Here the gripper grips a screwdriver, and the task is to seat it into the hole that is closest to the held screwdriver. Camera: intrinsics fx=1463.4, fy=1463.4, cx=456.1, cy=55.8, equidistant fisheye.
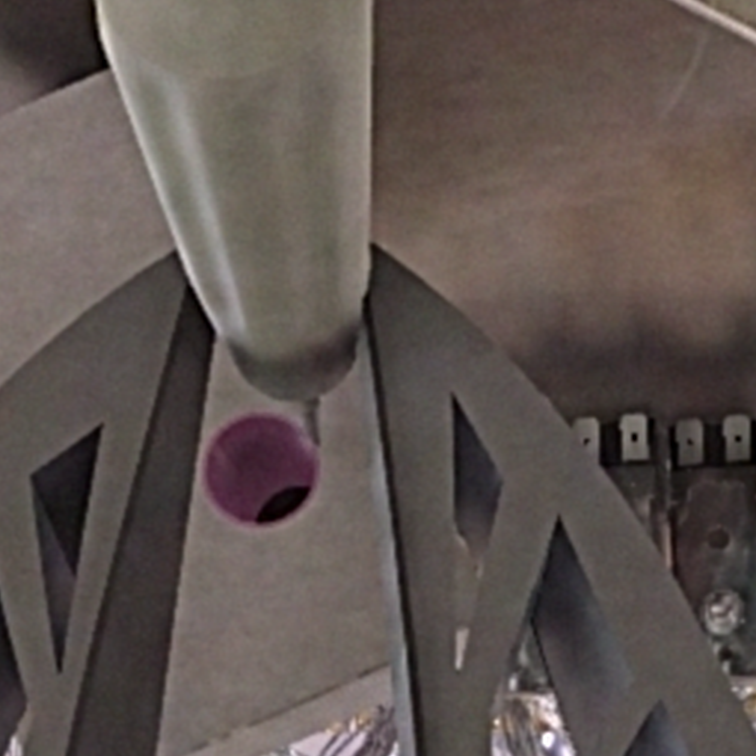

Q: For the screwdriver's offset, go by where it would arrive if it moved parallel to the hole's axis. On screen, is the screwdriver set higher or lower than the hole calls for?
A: higher
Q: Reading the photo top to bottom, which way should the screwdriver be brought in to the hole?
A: Toward the bottom
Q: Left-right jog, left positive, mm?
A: 5.8 mm
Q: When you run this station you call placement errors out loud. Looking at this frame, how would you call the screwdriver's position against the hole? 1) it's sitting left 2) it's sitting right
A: 2
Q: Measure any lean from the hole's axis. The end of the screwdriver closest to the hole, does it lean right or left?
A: It leans left.
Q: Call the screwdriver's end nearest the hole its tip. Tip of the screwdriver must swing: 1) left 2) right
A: 2
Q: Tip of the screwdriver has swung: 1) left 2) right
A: 1
